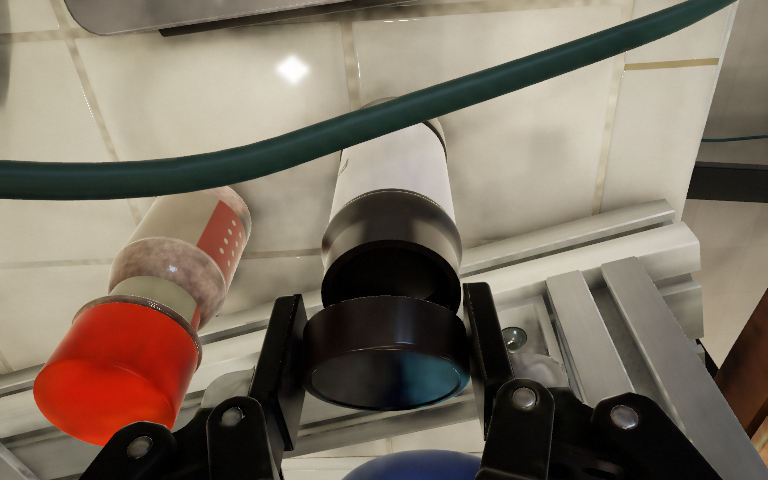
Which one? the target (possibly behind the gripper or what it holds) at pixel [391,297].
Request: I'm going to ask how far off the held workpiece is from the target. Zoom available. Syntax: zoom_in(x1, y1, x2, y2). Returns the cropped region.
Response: zoom_in(250, 190, 520, 460)
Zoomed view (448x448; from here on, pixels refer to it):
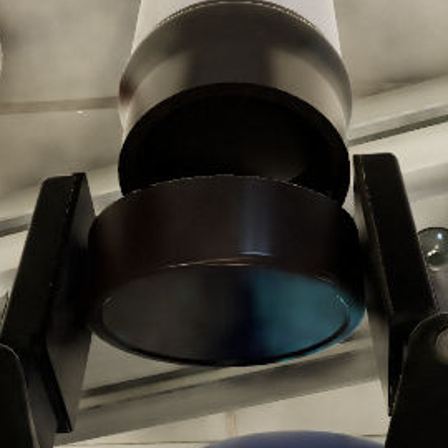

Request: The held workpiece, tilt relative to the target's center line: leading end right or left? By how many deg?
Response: left, 1°

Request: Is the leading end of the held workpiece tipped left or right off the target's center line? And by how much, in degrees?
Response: left, 1°

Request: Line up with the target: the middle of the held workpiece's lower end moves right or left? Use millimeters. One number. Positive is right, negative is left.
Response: 1.7

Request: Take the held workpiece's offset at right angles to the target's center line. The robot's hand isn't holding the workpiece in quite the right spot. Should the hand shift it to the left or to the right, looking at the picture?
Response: It should shift it to the right.

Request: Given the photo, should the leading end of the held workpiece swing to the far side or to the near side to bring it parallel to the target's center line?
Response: far side

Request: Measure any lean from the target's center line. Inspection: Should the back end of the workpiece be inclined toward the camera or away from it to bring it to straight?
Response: The back end should be inclined 20° toward the camera.

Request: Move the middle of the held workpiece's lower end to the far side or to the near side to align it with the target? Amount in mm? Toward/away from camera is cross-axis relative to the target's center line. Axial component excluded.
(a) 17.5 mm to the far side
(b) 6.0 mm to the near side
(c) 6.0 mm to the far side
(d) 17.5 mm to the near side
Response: b

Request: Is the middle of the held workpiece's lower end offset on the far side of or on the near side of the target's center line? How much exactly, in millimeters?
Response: far side, 6.0 mm

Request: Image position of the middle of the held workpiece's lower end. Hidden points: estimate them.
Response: [223, 242]

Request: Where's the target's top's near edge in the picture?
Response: [235, 81]

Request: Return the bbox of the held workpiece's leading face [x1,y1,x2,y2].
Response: [88, 174, 357, 295]

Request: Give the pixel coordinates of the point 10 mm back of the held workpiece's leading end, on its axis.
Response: [223, 298]

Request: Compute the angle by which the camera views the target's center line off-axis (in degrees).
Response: 40°

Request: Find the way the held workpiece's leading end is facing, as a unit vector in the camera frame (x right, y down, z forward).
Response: [-0.01, -0.81, 0.59]

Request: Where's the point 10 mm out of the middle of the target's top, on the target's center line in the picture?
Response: [233, 218]

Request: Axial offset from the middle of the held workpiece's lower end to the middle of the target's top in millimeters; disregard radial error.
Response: 9.3 mm

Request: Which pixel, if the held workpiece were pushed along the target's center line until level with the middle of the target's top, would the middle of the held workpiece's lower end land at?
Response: [224, 204]

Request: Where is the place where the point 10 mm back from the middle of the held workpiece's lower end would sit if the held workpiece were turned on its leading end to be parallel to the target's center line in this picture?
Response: [222, 286]

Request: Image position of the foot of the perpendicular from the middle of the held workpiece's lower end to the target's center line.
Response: [233, 215]

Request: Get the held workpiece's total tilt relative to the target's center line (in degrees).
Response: 20°
